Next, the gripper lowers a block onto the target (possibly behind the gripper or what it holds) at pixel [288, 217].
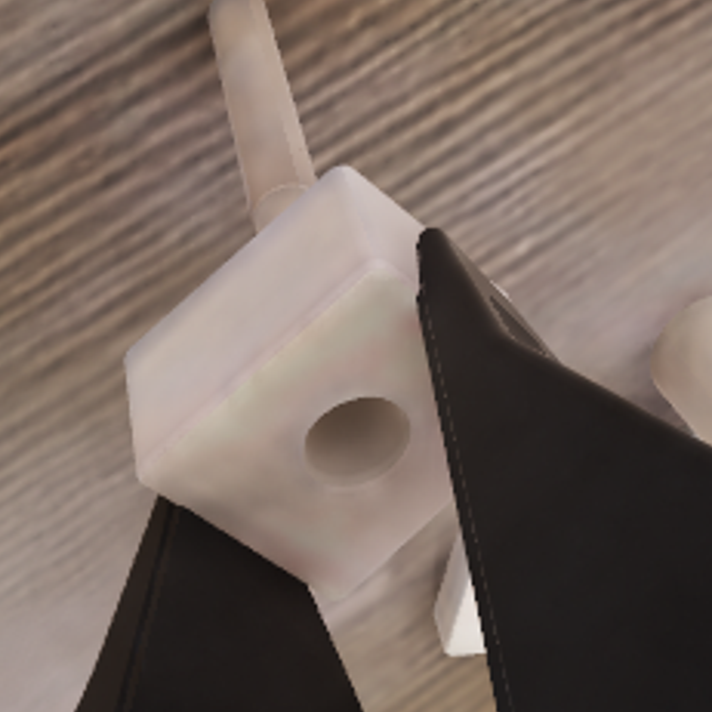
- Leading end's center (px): (322, 326)
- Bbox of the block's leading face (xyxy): [117, 154, 512, 484]
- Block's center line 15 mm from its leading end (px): (355, 436)
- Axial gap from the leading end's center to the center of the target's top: 23 mm
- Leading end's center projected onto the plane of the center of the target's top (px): (287, 192)
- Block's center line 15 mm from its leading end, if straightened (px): (351, 436)
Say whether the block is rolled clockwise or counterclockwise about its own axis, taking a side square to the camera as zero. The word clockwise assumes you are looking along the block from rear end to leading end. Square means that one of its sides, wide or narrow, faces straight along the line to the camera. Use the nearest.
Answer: Counterclockwise
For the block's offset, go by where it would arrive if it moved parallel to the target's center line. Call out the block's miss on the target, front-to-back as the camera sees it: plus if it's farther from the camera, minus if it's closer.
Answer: -3 mm
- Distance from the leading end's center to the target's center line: 3 mm
